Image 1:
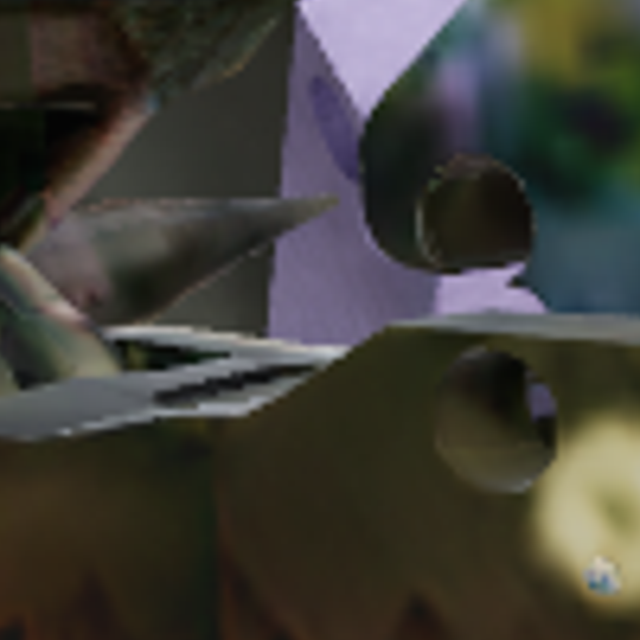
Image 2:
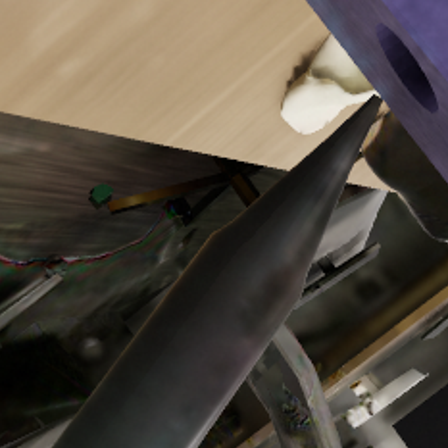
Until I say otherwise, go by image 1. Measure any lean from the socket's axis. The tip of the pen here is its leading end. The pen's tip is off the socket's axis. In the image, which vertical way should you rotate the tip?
Up

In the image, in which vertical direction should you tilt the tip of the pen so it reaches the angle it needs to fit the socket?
Up

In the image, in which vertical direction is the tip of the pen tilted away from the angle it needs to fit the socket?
Down

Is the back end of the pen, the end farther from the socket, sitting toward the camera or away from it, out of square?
Toward the camera

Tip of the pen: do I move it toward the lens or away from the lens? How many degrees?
Toward the lens, 20°

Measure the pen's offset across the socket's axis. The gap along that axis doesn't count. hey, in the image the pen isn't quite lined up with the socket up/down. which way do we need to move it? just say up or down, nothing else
up

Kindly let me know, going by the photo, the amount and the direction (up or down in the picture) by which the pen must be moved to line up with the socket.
Up, 5.8 mm

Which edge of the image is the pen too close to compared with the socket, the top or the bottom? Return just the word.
bottom

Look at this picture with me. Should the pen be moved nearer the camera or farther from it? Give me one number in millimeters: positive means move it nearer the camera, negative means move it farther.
-1.1 mm
